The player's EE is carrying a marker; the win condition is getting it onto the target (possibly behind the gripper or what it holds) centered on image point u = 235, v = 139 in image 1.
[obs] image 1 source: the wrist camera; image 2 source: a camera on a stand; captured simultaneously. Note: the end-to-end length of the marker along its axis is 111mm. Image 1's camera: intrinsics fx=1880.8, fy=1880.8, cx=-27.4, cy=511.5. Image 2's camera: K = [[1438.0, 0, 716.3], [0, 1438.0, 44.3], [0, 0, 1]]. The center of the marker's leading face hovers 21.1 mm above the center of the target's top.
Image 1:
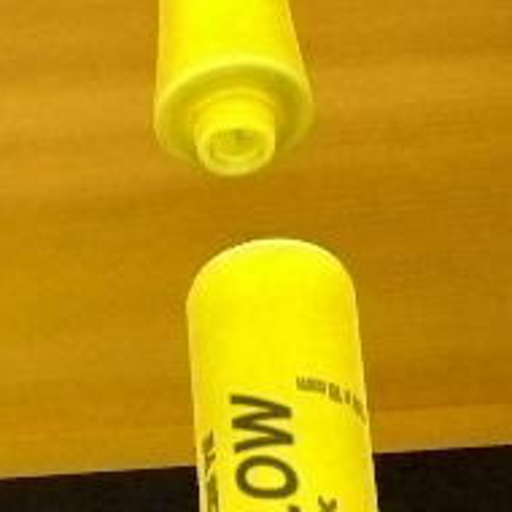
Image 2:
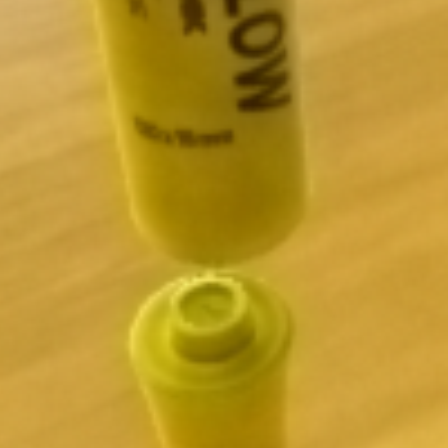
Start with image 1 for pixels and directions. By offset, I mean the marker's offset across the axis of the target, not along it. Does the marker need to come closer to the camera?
Yes.
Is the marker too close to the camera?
No.
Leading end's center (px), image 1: x=269, y=290
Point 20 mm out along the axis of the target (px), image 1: x=248, y=269
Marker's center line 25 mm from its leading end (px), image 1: x=285, y=475
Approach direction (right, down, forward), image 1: [0.01, -0.82, 0.57]
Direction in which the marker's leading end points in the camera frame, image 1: [0.02, -0.83, 0.56]
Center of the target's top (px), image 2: x=209, y=314
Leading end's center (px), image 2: x=223, y=204
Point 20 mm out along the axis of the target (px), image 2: x=194, y=204
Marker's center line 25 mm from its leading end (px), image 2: x=202, y=36
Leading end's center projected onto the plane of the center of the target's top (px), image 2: x=237, y=320
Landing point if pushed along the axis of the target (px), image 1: x=254, y=153
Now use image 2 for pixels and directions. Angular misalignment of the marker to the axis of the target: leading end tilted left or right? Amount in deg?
Right, 1°
